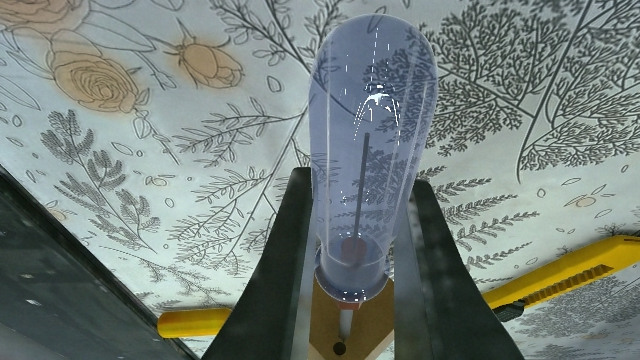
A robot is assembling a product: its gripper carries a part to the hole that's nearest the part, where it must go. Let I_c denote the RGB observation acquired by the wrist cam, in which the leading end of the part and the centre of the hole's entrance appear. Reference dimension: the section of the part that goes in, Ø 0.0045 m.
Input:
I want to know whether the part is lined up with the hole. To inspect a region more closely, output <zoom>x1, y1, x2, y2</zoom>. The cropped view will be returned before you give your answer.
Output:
<zoom>290, 260, 390, 360</zoom>
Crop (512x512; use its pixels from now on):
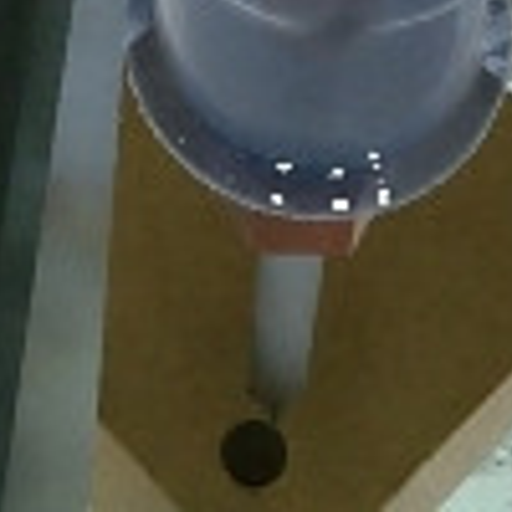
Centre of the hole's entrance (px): [253, 453]
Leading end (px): [273, 406]
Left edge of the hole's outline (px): [220, 447]
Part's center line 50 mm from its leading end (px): [295, 215]
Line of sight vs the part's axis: 14.0°
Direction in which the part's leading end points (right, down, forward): [0.01, 0.54, 0.84]
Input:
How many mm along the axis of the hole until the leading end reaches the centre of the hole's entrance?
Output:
Hard to tell when looking along the axis: about 0 to 22 mm. A look from the side would settle it.
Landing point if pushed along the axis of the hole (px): [269, 429]
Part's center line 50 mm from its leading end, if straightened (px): [309, 191]
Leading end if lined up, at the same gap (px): [257, 432]
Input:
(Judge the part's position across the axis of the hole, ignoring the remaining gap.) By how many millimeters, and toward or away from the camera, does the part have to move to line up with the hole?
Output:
2.3 mm toward the camera.
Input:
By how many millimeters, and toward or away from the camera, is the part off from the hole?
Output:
2.3 mm away from the camera.
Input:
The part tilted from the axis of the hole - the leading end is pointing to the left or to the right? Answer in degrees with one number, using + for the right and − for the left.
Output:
0.7
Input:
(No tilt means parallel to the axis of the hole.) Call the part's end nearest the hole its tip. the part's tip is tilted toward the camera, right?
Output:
no
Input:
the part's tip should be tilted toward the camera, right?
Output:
yes
